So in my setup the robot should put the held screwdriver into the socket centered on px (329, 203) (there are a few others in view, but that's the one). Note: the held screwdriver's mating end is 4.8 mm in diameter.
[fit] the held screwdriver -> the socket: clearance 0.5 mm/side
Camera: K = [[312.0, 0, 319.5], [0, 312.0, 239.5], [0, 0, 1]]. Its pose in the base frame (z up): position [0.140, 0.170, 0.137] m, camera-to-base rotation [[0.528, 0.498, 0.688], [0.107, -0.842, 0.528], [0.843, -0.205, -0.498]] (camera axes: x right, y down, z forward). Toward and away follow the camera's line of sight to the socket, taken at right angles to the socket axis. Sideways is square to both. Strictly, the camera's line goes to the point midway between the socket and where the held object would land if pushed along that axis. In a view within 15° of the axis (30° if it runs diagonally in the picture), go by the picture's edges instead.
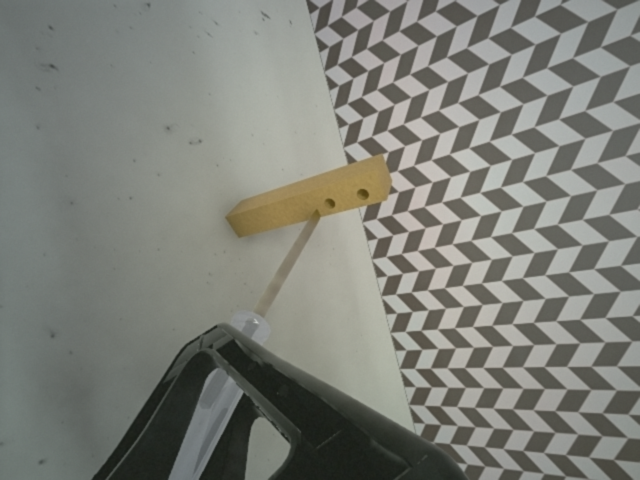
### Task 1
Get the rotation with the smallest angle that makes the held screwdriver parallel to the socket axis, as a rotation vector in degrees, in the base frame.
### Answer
[0, 0, 0]
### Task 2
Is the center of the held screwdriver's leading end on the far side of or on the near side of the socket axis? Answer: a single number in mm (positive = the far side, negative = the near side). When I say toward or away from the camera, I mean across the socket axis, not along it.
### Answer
6.1
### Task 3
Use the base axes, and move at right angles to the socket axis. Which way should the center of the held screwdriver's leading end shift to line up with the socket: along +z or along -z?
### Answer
+z
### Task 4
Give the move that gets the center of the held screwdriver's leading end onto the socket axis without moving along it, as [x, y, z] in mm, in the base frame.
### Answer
[-1.5, 0.6, 6.4]
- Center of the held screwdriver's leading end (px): (318, 212)
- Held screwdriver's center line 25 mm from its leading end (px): (301, 241)
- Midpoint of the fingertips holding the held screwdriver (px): (226, 358)
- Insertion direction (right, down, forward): [0.30, -0.59, 0.75]
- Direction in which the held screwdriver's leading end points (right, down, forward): [0.31, -0.59, 0.75]
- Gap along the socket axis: 2.8 mm
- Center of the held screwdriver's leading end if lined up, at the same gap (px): (328, 206)
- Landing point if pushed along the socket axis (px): (320, 209)
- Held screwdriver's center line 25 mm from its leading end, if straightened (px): (301, 241)
